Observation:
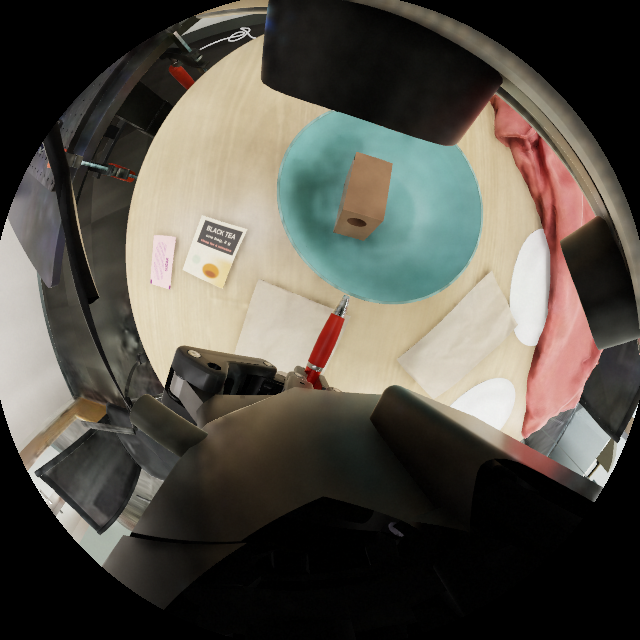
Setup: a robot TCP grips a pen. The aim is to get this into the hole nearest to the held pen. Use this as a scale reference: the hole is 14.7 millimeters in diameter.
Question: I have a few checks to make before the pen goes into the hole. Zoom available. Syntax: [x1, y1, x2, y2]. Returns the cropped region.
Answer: [220, 140, 450, 370]
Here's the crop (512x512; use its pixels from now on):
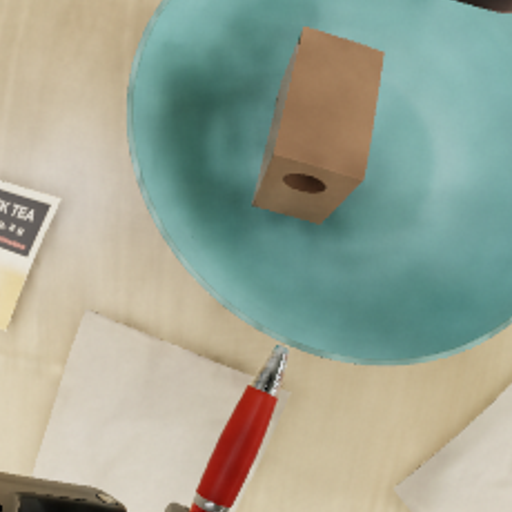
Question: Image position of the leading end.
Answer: (283, 346)
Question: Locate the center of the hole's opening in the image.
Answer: (304, 183)
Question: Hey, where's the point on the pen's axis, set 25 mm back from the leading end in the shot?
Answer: (249, 420)
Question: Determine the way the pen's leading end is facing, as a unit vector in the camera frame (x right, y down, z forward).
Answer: [0.41, -0.91, -0.07]
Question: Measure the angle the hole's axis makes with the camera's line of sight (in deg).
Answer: 67
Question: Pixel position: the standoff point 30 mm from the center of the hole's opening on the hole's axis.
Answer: (285, 267)
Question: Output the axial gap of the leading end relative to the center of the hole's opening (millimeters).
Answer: 55
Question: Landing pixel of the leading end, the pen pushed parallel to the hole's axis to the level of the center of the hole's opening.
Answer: (318, 183)
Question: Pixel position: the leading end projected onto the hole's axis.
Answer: (268, 344)
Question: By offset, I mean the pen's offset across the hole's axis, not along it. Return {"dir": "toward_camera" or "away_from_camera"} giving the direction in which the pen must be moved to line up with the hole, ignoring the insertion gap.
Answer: {"dir": "away_from_camera"}
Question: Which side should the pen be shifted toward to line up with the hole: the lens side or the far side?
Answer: the far side
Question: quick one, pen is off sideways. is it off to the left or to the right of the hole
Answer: to the right
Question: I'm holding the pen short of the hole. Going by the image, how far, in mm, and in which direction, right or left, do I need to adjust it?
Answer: 5 mm, left
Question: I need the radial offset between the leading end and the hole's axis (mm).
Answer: 6
